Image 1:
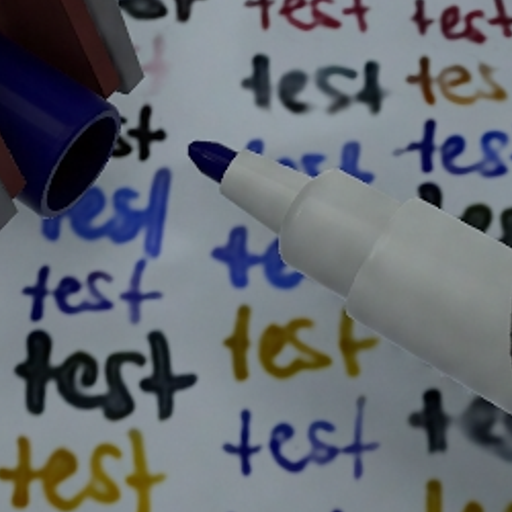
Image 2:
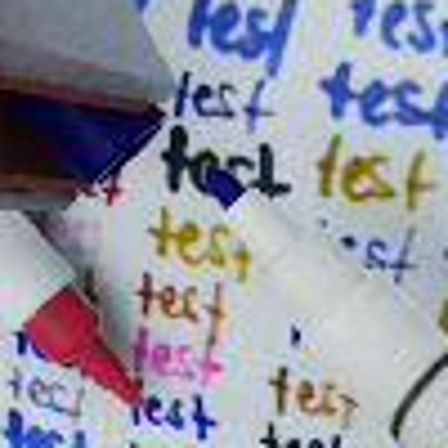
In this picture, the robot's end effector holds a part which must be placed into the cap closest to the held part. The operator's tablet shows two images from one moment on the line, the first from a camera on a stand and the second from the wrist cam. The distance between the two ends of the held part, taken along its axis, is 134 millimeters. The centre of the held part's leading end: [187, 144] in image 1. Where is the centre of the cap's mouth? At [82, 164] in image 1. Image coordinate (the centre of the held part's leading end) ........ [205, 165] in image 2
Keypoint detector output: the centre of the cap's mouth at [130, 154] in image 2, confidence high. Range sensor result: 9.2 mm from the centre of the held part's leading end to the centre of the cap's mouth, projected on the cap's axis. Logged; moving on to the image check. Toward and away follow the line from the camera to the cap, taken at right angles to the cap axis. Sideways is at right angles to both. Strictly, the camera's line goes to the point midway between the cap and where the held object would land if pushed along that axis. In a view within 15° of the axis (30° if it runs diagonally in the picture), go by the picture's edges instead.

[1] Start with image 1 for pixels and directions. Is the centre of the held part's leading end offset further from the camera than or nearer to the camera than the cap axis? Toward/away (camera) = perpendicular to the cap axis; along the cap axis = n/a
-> further
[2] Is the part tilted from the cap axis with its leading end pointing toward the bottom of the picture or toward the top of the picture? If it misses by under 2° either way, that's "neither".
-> down
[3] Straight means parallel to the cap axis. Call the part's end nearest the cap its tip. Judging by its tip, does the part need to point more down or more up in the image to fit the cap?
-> up
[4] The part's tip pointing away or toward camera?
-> away
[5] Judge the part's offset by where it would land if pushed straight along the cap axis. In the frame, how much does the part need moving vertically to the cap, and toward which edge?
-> 9.1 mm, toward the bottom edge
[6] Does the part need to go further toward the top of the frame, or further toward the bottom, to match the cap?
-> Further toward the bottom
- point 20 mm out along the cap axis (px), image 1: [214, 254]
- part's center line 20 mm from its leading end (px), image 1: [328, 226]
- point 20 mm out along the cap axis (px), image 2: [222, 254]
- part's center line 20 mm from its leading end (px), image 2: [302, 269]
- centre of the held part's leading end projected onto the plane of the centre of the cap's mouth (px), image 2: [162, 117]
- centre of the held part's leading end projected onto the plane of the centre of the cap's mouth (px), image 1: [127, 105]
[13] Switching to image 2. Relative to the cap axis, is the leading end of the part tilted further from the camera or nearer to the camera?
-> further
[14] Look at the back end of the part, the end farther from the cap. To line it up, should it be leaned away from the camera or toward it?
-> Away
